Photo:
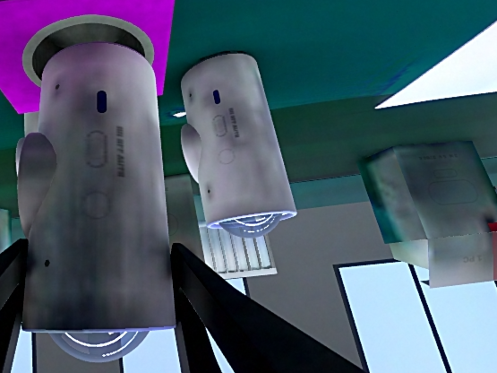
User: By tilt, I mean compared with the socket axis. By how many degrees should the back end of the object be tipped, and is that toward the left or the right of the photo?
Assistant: 5°, toward the right.
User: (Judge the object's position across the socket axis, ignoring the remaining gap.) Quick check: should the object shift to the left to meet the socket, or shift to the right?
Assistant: It should shift to the left.
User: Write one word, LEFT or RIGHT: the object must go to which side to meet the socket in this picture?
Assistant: LEFT
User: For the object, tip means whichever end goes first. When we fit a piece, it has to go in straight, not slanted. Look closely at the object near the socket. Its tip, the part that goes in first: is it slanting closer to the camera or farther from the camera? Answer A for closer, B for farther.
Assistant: B
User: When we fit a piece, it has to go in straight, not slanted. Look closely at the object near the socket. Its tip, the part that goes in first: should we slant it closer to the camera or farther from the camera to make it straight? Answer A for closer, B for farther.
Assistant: A
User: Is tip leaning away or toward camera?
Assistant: away
